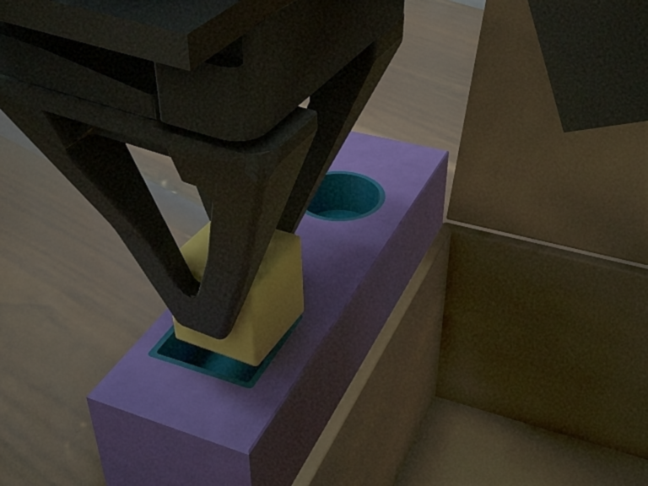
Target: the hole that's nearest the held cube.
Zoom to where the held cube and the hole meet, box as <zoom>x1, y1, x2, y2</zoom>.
<zoom>40, 176, 350, 486</zoom>
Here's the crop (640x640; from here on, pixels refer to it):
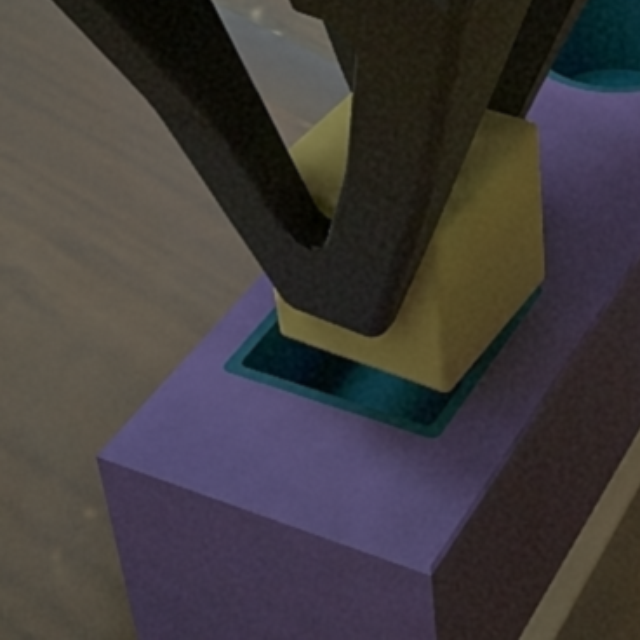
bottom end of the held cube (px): [415, 307]
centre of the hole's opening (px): [386, 327]
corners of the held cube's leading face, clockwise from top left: [386, 227], [547, 278], [448, 397], [278, 336]
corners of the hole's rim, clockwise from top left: [348, 239], [528, 291], [430, 427], [238, 364]
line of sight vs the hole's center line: 48.7°
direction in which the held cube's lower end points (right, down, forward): [0.02, 0.82, 0.57]
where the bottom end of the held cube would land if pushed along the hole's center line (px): [416, 327]
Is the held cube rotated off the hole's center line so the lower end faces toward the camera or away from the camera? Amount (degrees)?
0.9° toward
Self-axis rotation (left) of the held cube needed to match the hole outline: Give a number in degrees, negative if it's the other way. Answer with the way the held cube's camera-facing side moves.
-3.6
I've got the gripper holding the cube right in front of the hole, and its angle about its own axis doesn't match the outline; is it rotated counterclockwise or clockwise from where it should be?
It's rotated 3.6° clockwise from where it should be.
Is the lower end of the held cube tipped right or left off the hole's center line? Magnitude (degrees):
0.9° right
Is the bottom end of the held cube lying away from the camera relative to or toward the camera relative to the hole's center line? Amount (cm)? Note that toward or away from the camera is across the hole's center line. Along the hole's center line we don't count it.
0.06 cm toward
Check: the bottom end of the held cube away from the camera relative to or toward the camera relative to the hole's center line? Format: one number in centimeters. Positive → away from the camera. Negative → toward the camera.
-0.06
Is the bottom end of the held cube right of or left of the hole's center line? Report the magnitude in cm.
0.40 cm right
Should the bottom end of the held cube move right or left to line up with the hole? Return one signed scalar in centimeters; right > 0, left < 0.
-0.40
